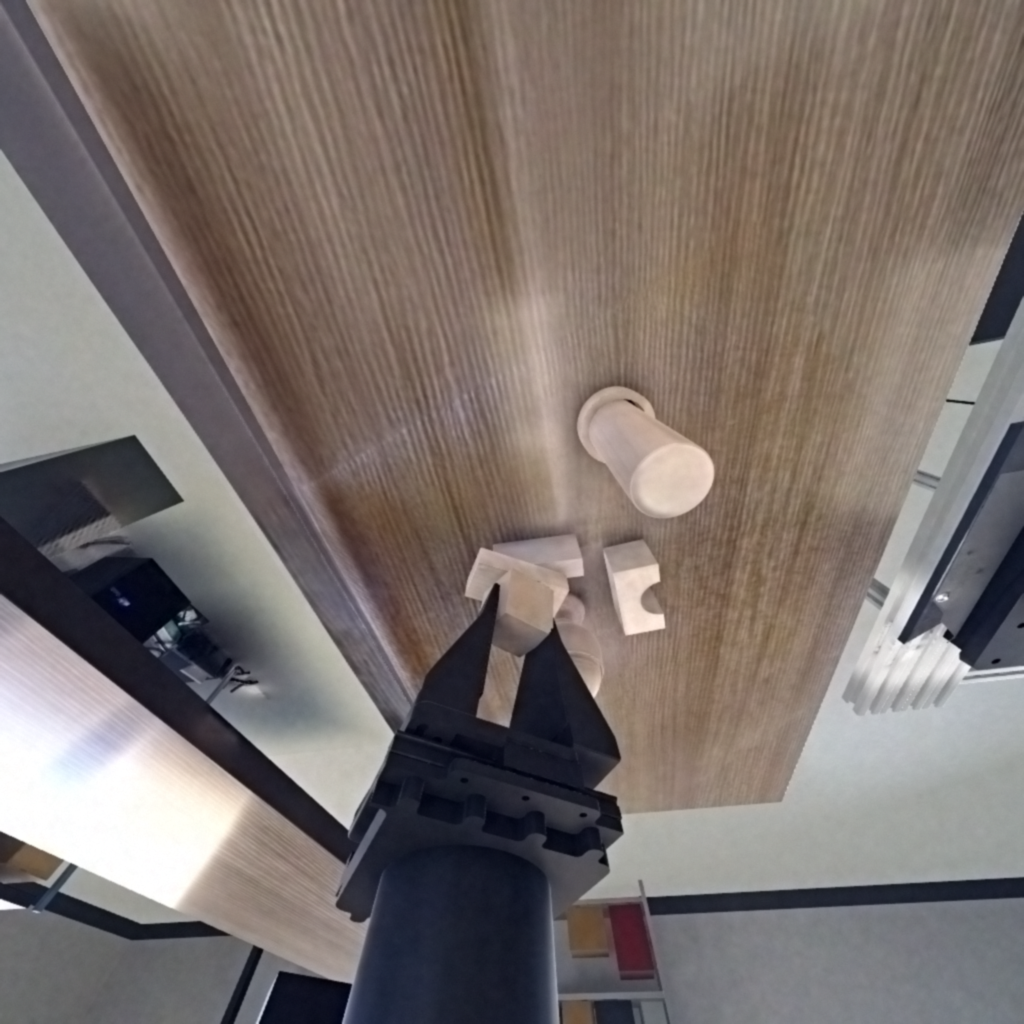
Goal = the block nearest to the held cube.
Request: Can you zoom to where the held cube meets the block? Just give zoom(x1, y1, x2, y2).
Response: zoom(410, 480, 630, 700)
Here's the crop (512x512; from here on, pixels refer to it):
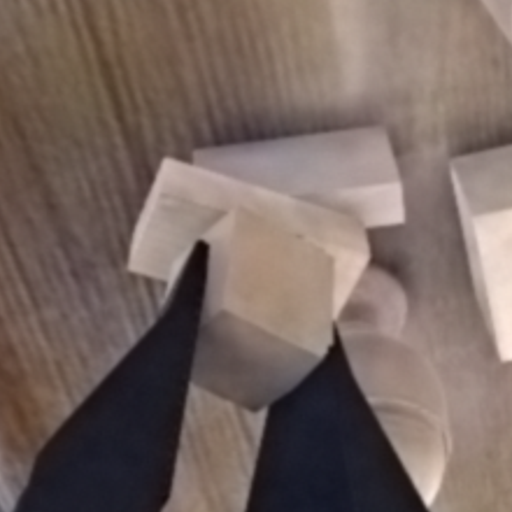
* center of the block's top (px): (249, 264)
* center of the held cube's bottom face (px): (252, 259)
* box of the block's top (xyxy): [125, 190, 375, 330]
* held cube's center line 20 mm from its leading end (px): (242, 324)
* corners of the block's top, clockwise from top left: (159, 190), (375, 257), (330, 330), (125, 271)
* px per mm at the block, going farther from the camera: 2.8
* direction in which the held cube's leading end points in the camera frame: [0.13, -0.57, 0.81]
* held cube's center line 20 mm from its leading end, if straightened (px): (253, 318)
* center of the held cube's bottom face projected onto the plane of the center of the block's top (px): (251, 236)
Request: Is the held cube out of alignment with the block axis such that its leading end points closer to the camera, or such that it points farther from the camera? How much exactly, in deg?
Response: 6.3 deg closer
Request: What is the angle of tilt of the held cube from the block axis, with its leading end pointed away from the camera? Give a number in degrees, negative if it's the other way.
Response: -6.3
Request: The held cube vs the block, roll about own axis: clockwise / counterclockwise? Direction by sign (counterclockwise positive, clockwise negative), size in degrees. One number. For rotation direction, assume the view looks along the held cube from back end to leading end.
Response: -12.0
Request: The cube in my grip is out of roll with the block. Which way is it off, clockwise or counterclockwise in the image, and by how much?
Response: Clockwise, by 12.0°.
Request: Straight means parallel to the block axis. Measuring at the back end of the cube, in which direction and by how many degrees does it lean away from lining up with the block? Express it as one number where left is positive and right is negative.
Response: +7.1°
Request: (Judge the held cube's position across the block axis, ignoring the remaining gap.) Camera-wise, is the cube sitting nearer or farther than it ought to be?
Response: nearer
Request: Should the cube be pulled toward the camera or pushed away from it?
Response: pushed
